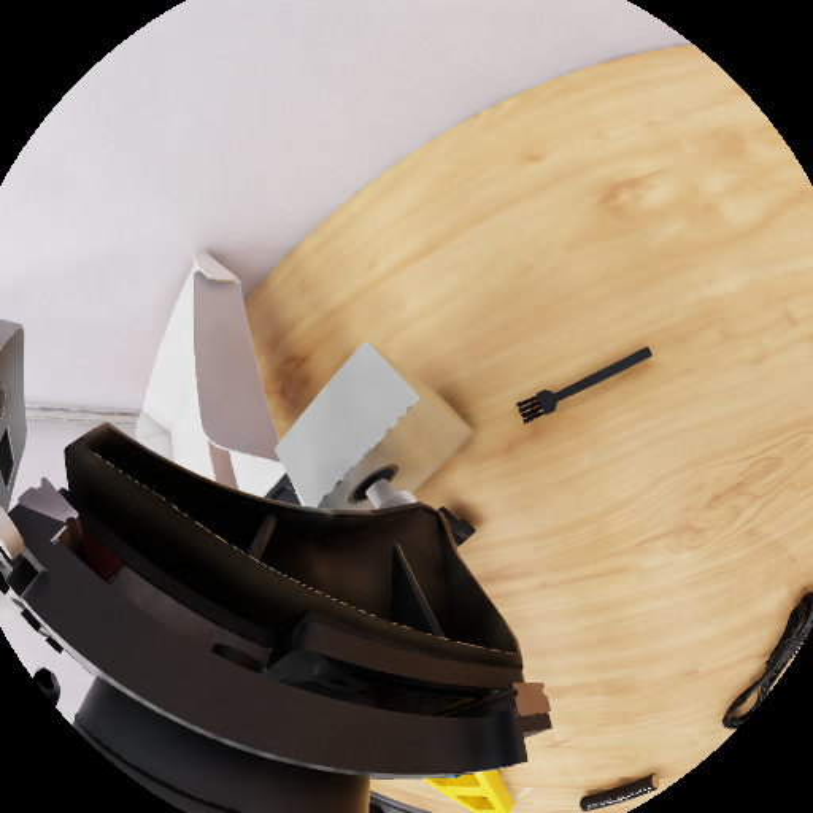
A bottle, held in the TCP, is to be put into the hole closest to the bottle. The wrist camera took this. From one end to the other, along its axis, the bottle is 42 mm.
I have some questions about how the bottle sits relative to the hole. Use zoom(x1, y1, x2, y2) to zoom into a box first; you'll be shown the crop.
zoom(270, 390, 430, 550)
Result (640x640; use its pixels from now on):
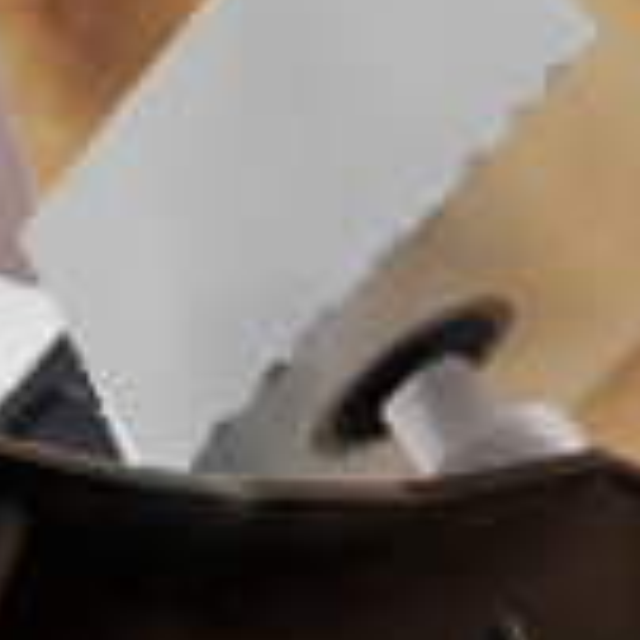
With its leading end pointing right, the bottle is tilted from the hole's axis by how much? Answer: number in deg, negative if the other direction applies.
-1
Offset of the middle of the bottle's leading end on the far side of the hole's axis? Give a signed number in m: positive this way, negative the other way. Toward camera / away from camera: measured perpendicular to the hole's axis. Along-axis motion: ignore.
0.0027
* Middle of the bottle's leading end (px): [424, 389]
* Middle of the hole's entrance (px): [414, 380]
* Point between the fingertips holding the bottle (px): [496, 515]
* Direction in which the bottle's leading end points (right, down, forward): [-0.61, -0.62, 0.49]
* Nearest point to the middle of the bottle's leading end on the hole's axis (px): [417, 385]
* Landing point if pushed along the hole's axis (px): [421, 385]
